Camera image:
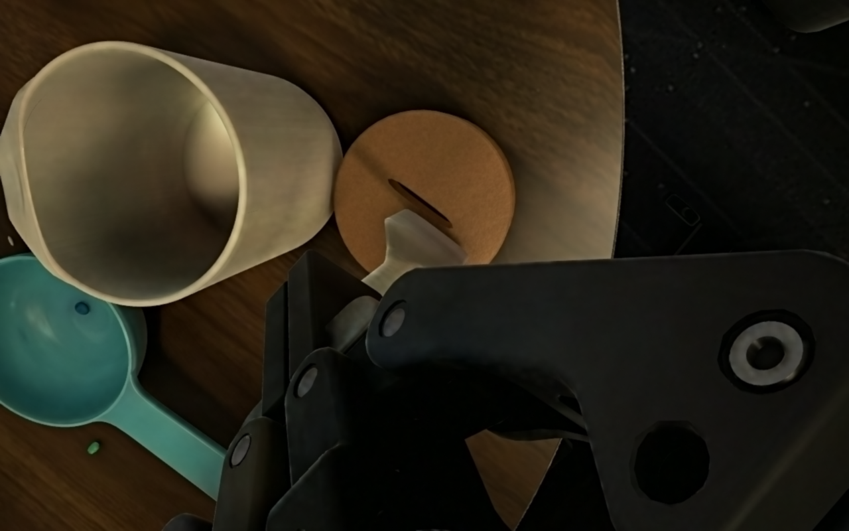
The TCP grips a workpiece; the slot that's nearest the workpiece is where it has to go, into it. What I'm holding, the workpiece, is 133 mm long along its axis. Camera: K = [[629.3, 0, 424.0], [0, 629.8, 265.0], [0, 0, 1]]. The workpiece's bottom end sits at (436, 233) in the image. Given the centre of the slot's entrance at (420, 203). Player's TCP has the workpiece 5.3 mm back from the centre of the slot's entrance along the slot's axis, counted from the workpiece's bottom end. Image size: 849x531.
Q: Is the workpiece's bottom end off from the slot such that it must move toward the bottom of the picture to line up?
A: No

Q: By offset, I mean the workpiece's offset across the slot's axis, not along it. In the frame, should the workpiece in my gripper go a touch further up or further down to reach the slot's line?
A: up

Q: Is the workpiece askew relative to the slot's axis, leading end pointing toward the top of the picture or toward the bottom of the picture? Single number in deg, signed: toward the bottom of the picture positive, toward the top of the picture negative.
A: -1
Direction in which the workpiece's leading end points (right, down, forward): [0.19, -0.21, 0.96]
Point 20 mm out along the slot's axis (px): (409, 208)
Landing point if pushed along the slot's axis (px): (439, 231)
